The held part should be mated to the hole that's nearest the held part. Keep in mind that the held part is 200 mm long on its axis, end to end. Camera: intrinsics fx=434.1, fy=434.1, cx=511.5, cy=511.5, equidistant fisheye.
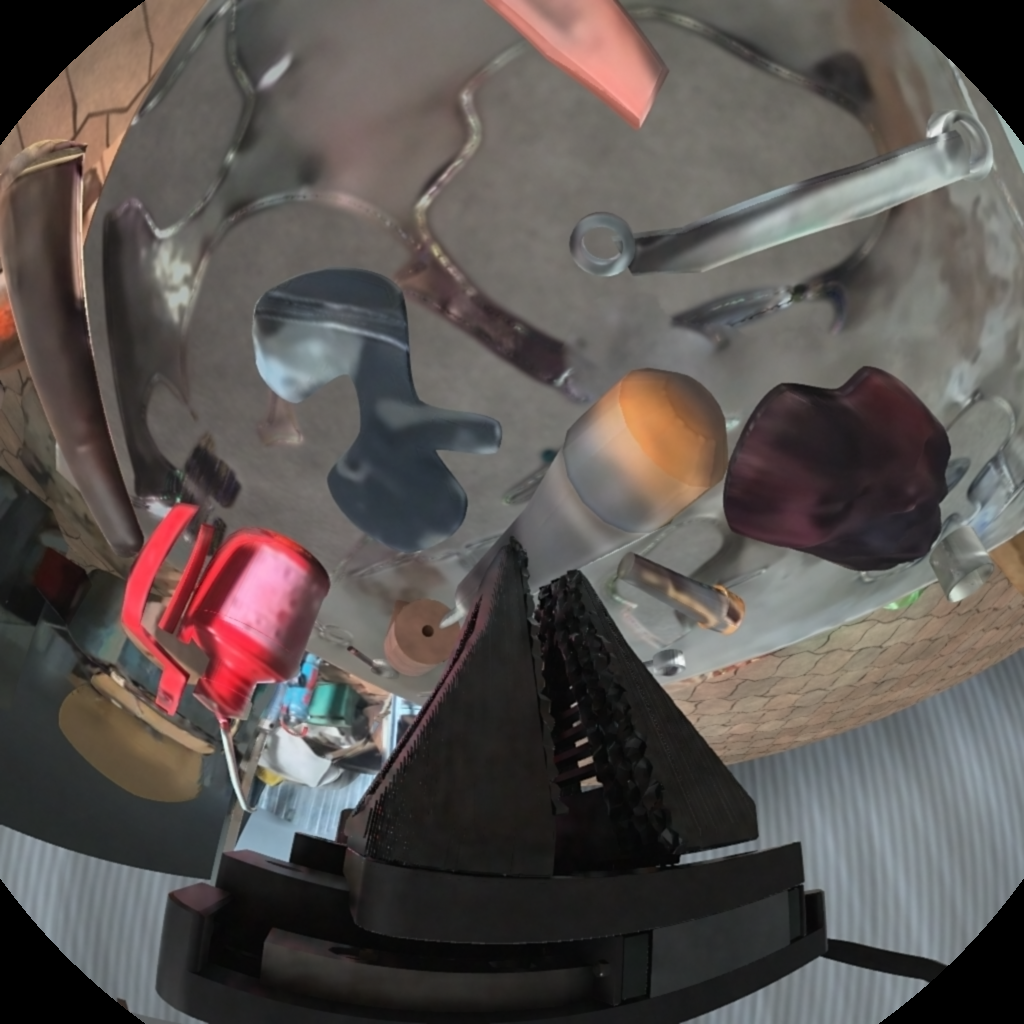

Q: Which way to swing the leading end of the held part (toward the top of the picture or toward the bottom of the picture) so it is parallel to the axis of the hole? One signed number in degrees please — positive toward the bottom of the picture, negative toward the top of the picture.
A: 4
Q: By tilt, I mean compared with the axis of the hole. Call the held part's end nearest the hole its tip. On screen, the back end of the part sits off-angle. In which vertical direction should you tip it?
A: Up
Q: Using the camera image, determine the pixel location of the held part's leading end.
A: (441, 626)
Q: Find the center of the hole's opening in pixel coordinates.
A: (427, 631)
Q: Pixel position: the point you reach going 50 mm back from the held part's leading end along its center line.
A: (463, 608)
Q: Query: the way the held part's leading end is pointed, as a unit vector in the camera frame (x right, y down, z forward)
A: [-0.35, 0.40, 0.85]
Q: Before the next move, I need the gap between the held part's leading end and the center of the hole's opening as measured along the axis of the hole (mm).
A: 19 mm
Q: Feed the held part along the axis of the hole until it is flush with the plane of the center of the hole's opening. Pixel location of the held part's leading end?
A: (434, 633)
